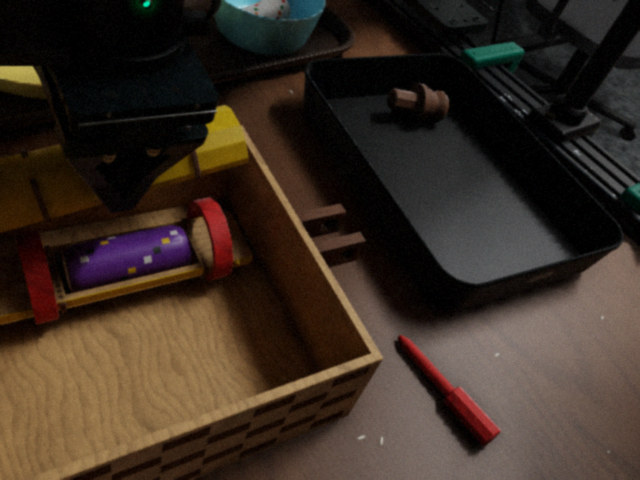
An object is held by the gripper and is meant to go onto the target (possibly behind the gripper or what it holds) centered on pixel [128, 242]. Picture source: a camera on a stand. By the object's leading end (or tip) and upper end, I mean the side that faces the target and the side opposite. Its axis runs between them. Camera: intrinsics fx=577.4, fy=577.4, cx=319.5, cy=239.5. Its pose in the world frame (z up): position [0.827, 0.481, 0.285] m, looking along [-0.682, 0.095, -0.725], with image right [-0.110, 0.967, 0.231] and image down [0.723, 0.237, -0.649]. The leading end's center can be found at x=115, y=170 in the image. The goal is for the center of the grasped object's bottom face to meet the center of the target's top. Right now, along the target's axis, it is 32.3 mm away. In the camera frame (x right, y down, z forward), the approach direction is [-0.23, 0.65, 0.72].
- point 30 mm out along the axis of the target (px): x=127, y=208
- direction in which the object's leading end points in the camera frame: [-0.15, 0.55, 0.82]
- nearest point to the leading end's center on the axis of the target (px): x=127, y=205
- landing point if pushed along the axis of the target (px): x=116, y=208

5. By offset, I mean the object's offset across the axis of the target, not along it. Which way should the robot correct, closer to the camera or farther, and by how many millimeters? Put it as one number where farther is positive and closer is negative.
-27.8 mm

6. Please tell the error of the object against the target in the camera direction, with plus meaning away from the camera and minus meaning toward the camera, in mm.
+27.8 mm

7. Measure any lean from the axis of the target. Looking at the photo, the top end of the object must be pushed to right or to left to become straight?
right

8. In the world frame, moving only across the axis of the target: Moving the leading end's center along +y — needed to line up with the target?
yes

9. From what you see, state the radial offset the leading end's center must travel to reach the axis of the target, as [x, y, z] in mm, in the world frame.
[24.0, 15.3, 0.0]

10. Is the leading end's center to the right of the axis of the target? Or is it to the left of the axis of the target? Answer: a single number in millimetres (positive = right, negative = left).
-6.2

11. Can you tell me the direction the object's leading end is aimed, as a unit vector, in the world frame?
[-0.15, 0.06, -0.99]

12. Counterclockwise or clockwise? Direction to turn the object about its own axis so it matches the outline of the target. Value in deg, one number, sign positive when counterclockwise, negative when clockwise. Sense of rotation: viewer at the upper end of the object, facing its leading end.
-1

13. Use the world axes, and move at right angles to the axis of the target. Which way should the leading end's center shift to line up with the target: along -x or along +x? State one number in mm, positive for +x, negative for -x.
+24.0

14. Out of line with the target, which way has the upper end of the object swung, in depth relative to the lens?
Toward the lens

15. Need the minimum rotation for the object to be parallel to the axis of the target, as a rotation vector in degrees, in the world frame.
[-4, -8, 0]
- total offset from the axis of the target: 28.5 mm
